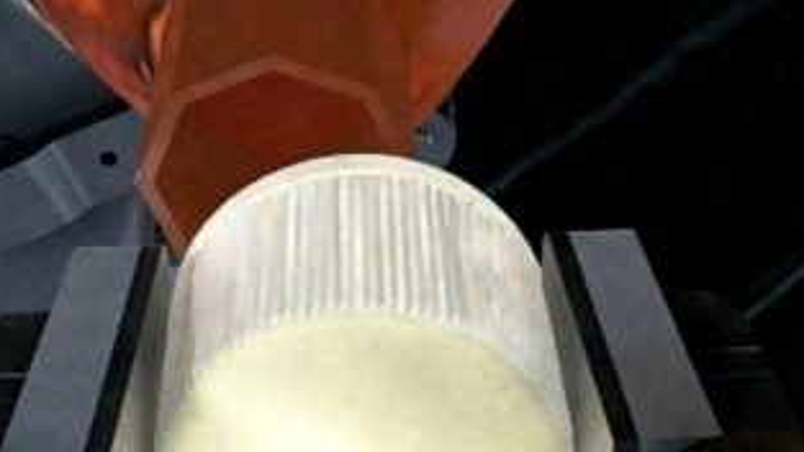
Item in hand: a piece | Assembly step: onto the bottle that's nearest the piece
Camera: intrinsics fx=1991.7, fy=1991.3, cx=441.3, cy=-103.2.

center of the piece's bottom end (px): [362, 324]
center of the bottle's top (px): [277, 179]
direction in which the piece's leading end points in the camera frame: [-0.05, -0.28, 0.96]
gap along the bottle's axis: 17.0 mm
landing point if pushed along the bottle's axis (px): [359, 210]
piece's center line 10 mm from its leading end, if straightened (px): [365, 401]
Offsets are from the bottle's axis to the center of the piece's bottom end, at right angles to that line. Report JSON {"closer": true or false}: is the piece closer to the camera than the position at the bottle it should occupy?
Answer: {"closer": false}
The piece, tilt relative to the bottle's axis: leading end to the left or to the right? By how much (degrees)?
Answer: 0°
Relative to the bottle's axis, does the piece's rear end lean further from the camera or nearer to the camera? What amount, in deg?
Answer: nearer, 7°
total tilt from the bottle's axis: 7°
